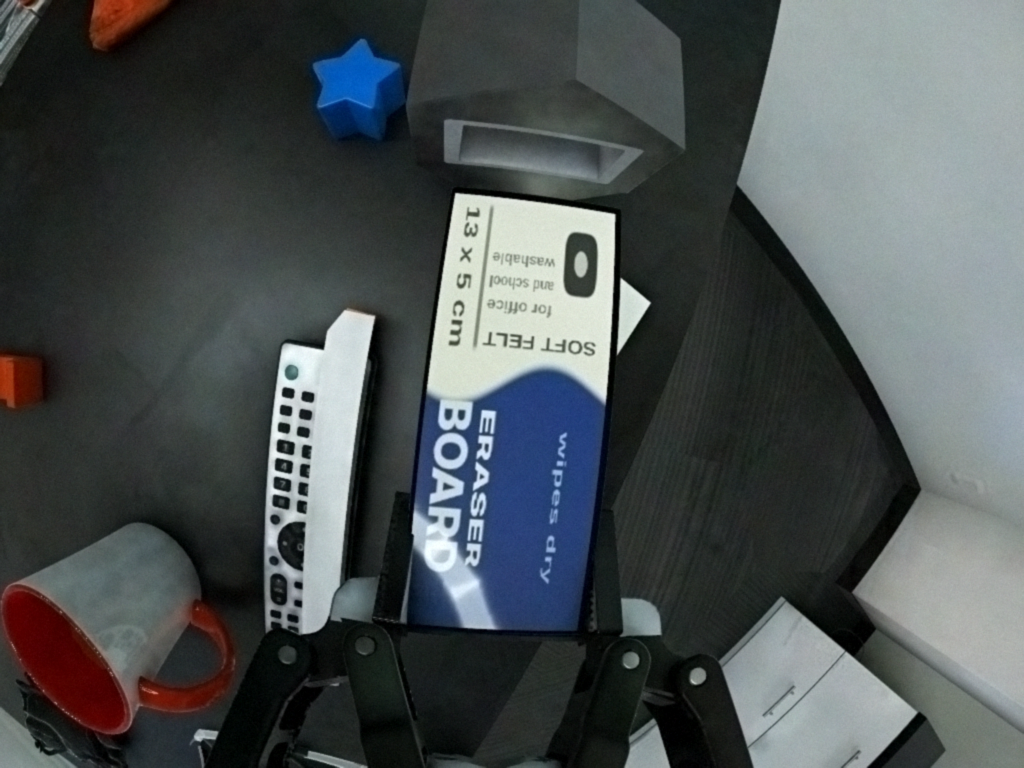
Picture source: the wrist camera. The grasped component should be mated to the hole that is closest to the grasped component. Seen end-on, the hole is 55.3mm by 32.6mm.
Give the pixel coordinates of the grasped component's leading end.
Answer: [533, 215]
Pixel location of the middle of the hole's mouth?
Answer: [537, 153]
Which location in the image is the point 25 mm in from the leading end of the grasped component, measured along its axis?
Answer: [526, 286]
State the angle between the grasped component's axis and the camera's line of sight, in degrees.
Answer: 62
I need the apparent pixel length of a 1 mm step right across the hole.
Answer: 2.8
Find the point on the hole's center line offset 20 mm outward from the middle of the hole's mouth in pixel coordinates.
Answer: [533, 205]
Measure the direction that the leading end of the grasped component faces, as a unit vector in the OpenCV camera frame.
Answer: [0.10, -0.99, 0.12]
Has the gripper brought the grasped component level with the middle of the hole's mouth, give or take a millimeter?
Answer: no
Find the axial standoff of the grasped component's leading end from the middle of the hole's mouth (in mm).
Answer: 27
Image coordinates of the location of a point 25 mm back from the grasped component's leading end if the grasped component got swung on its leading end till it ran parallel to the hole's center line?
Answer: [527, 290]
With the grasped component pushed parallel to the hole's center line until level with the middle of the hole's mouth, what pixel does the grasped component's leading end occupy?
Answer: [539, 142]
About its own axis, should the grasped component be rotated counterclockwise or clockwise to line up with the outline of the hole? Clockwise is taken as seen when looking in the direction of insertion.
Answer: clockwise
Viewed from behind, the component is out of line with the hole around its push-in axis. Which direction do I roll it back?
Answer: Clockwise
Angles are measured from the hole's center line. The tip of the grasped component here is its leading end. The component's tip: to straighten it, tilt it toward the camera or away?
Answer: Toward, by 12°.
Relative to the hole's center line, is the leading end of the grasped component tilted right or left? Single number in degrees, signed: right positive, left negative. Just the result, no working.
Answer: 1
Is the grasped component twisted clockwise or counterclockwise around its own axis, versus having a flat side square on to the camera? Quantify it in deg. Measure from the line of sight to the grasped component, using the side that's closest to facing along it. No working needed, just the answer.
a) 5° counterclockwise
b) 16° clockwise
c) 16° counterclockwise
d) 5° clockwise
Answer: d
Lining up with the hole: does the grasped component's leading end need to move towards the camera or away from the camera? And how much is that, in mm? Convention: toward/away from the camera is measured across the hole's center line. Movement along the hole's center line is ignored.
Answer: 10 mm away
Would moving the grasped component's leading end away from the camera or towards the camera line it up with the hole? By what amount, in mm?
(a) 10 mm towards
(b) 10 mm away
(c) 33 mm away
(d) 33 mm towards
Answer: b
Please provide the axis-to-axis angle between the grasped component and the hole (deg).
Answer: 12
